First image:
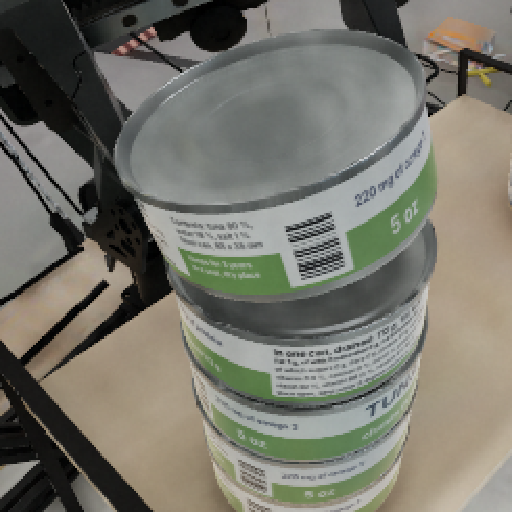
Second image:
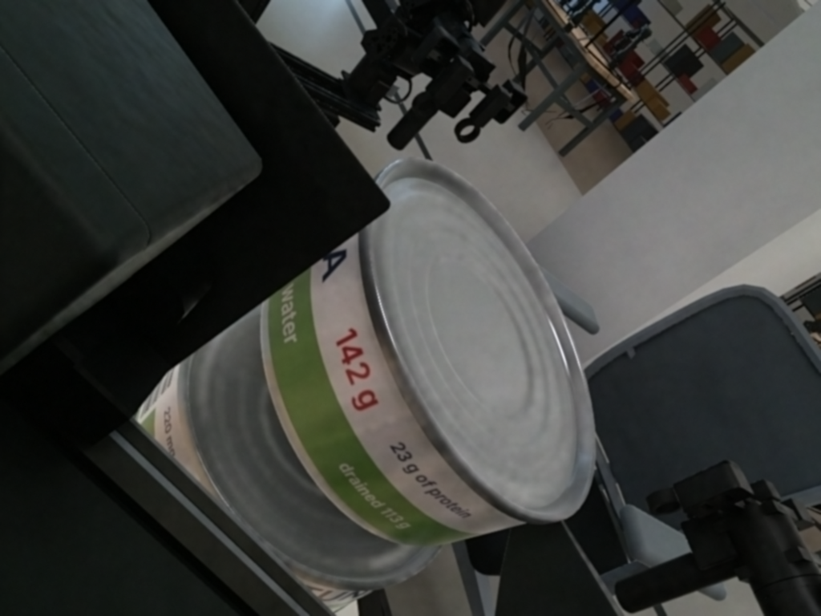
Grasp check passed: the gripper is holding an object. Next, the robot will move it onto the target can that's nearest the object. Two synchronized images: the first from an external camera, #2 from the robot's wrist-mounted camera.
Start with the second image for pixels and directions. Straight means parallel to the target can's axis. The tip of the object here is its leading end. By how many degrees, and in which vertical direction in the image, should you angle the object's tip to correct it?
11° down

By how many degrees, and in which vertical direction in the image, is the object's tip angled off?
11° up

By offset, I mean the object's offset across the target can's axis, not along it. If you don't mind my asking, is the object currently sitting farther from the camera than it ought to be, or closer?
farther

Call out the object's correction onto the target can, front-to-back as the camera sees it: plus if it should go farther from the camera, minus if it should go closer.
-4.4 mm
